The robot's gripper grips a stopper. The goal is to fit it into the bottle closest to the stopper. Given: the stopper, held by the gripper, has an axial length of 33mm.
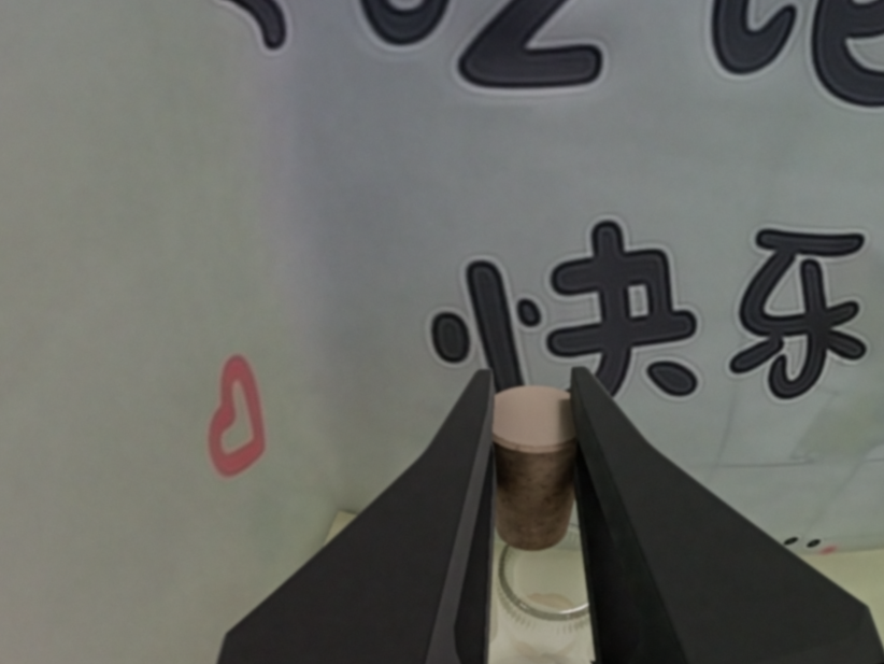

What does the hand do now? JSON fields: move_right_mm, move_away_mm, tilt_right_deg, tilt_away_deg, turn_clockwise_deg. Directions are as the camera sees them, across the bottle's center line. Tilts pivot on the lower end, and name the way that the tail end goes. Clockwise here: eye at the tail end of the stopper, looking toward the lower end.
{"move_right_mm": 7.1, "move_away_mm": -6.6, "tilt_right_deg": 2, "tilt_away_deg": -14, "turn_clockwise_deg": 0}
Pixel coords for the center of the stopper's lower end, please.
(531,527)
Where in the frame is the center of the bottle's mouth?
(557,566)
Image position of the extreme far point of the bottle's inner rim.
(561,527)
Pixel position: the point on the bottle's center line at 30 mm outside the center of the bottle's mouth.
(568,502)
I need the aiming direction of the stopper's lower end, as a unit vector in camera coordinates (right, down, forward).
[-0.02, 0.96, 0.29]
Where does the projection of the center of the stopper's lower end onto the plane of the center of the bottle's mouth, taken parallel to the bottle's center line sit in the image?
(530,539)
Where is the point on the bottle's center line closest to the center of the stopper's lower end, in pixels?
(559,554)
